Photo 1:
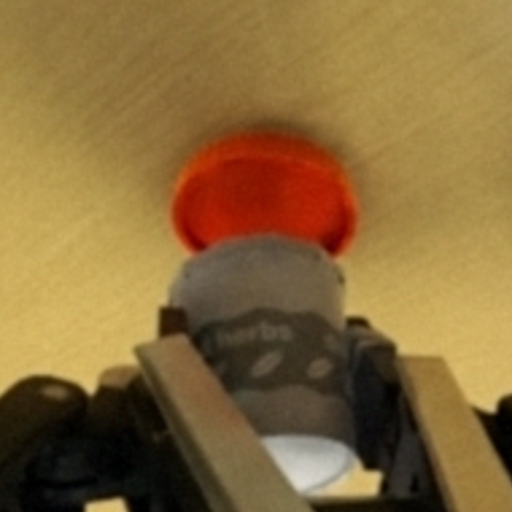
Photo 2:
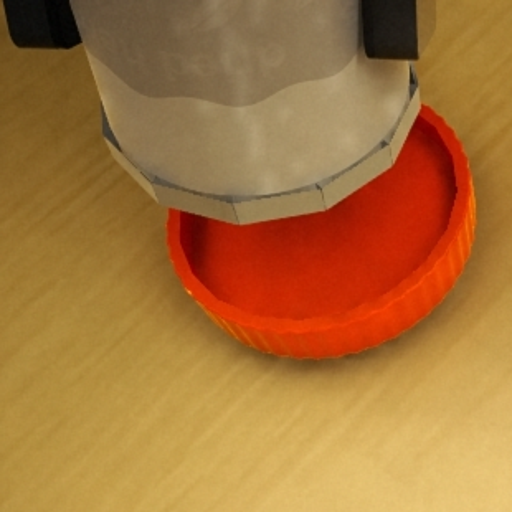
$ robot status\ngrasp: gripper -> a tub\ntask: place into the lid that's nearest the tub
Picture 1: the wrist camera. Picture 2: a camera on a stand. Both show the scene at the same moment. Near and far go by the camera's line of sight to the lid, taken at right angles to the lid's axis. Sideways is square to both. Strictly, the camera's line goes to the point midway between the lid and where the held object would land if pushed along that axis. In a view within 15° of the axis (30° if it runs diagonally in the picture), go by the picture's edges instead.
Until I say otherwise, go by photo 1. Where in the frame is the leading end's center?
[257, 293]

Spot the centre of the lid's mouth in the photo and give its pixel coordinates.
[264, 223]

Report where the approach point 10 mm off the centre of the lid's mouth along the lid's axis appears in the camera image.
[262, 251]

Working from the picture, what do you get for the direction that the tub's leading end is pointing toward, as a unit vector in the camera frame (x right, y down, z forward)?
[0.01, -0.75, 0.66]

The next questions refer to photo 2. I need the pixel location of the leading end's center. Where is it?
[265, 102]

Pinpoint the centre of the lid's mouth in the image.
[317, 198]

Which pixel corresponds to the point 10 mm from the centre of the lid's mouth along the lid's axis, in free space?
[298, 159]

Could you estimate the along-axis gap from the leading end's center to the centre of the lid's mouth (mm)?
23.6 mm

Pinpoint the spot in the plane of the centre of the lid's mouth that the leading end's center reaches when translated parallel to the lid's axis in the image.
[311, 202]

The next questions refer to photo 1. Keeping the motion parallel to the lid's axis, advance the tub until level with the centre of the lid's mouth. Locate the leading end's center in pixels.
[260, 224]

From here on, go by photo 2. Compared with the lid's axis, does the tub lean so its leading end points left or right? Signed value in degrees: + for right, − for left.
-7.7
